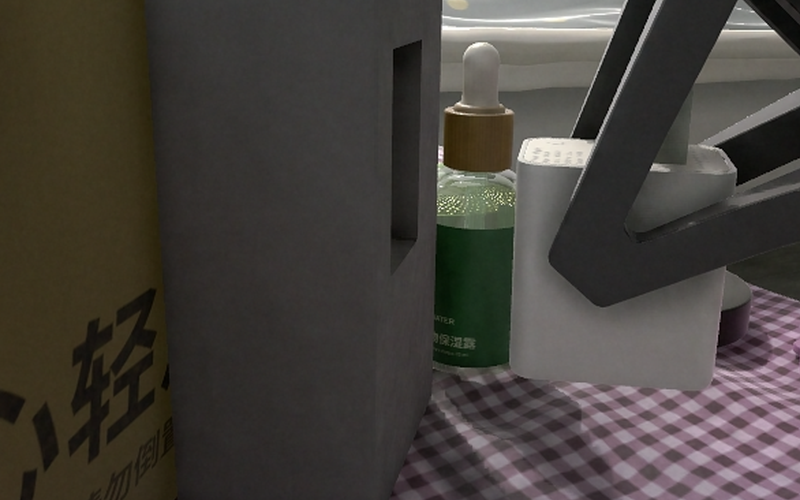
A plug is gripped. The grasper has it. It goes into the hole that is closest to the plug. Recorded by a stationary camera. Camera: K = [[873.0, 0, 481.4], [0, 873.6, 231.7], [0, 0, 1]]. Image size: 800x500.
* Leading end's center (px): (515, 254)
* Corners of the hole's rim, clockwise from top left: (392, 49), (421, 39), (417, 239), (390, 278)
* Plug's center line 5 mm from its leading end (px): (540, 255)
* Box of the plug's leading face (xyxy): [507, 137, 524, 376]
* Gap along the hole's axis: 24.3 mm
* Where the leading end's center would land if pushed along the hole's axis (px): (399, 244)
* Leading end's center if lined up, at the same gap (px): (523, 162)
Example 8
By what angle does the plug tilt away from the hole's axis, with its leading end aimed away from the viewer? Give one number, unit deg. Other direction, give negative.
-1
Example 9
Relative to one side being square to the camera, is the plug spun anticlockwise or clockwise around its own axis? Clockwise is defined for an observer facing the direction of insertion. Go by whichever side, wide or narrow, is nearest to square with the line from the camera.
Anticlockwise
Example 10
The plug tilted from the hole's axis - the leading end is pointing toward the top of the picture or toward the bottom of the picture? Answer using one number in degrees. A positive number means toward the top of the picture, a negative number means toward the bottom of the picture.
-1
